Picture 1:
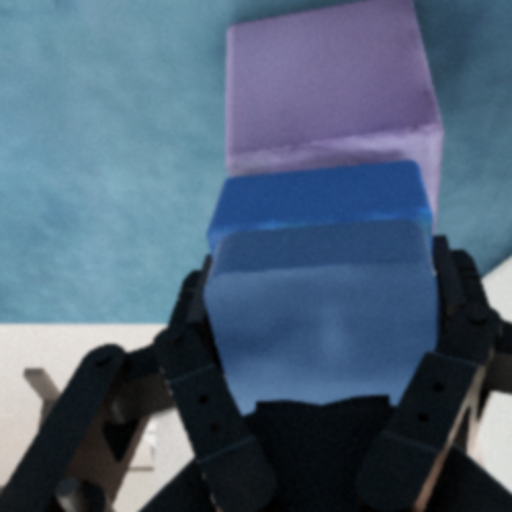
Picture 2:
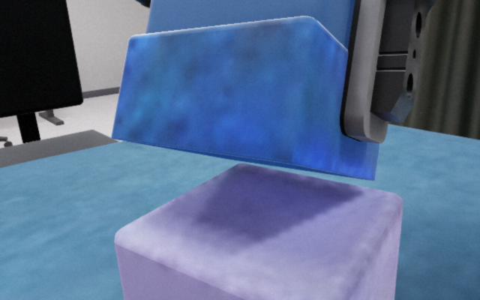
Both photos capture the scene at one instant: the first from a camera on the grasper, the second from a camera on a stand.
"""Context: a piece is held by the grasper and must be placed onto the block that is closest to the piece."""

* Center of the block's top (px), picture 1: (342,216)
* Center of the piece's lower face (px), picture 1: (327,251)
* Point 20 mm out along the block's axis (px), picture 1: (347,262)
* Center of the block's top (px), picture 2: (266,209)
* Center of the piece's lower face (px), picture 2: (249,161)
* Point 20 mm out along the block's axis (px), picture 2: (265,151)
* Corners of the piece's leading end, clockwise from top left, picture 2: (105,137), (291,164), (377,181), (230,159)
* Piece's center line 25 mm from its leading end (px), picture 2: (261,85)
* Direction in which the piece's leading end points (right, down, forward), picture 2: [-0.16, 0.99, -0.04]
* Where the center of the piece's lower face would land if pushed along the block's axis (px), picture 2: (251,204)
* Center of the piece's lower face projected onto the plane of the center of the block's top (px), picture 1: (324,216)

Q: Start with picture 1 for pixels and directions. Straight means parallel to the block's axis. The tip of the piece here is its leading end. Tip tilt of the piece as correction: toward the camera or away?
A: As correction, the tip should be tilted 24° toward the camera.

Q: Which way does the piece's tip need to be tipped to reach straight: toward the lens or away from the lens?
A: Toward the lens, by 24°.

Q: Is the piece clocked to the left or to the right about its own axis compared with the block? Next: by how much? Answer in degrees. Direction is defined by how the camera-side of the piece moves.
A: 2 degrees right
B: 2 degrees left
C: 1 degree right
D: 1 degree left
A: A

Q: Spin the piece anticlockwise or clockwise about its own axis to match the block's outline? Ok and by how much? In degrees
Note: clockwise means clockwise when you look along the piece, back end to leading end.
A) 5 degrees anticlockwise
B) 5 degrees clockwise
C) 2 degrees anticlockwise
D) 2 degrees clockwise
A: C

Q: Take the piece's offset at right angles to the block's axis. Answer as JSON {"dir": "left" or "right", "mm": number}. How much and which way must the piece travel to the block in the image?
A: {"dir": "right", "mm": 6.5}

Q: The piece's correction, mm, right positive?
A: 6.5 mm
